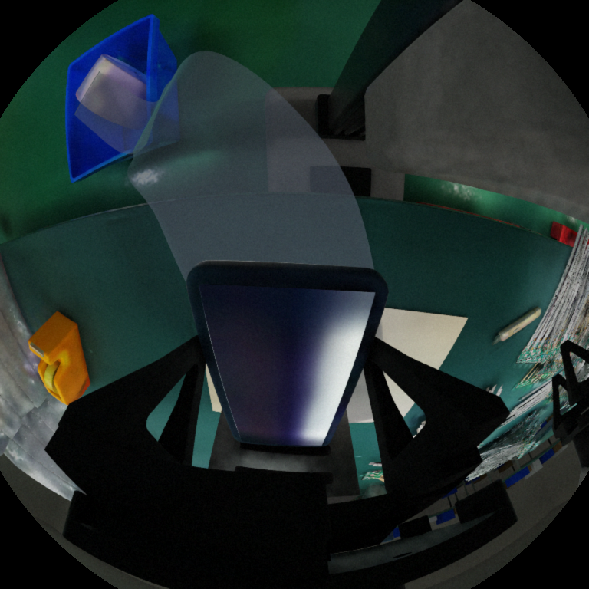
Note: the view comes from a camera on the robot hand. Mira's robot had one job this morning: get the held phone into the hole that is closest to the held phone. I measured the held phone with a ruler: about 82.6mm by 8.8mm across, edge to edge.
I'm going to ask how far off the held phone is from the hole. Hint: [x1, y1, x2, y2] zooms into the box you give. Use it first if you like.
[120, 250, 400, 530]
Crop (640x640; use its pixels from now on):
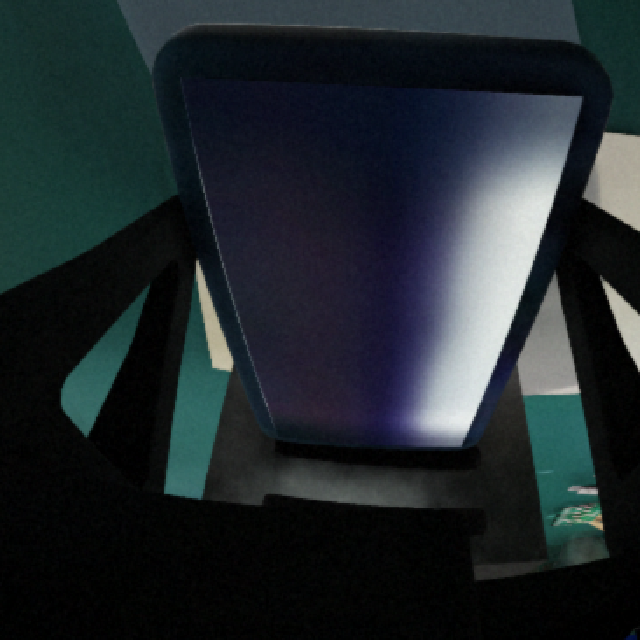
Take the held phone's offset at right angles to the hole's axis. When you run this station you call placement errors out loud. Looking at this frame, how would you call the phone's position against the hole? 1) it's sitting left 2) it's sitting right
1
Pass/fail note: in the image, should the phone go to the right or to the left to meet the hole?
To the right
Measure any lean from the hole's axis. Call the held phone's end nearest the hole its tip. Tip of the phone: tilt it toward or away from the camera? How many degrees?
Toward, 6°
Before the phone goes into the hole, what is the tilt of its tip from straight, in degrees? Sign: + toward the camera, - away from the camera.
-6°
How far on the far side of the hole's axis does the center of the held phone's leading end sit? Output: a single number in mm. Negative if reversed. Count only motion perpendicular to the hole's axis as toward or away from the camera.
-1.4
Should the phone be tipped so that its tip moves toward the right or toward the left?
Its tip should move toward the left.
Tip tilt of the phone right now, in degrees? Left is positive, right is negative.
-6°
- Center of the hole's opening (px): (378, 453)
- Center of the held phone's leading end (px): (369, 440)
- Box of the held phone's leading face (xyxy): [275, 423, 464, 451]
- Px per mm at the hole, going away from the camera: 2.1
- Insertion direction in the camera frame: [-0.17, 0.86, 0.47]
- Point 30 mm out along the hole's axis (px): (390, 421)
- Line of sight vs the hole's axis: 25°
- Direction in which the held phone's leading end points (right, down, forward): [-0.05, 0.84, 0.55]
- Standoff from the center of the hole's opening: 12.1 mm
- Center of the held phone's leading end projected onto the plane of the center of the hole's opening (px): (365, 452)
